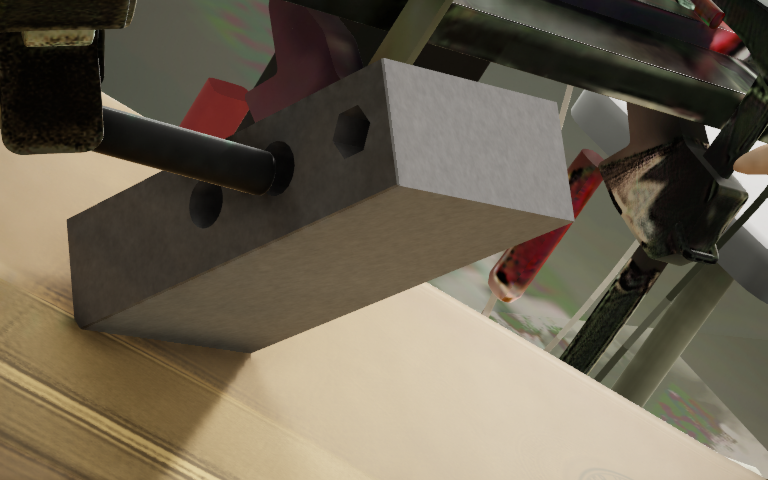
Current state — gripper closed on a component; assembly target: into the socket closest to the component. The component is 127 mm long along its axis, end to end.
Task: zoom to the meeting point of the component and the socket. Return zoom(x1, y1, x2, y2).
zoom(80, 50, 330, 300)
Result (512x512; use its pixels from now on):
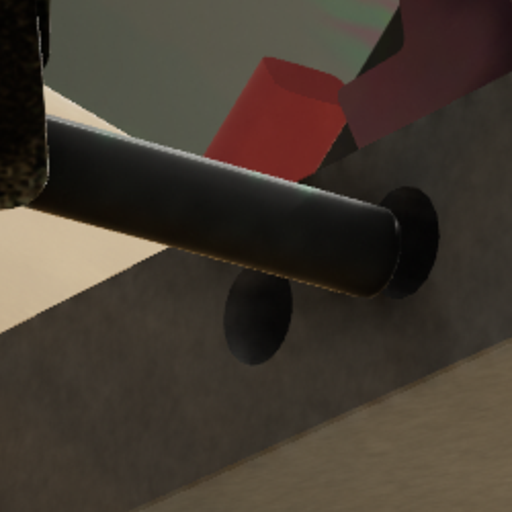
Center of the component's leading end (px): (385, 256)
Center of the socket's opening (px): (401, 242)
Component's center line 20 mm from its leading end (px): (229, 213)
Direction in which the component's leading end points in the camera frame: [0.86, 0.23, 0.46]
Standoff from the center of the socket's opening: 1 mm
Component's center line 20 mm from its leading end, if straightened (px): (251, 230)
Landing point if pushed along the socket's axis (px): (393, 258)
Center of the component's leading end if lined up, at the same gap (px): (394, 241)

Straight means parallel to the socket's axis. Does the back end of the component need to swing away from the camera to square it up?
No

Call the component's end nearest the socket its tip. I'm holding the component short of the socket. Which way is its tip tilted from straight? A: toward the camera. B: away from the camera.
A

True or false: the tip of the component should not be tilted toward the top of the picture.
False
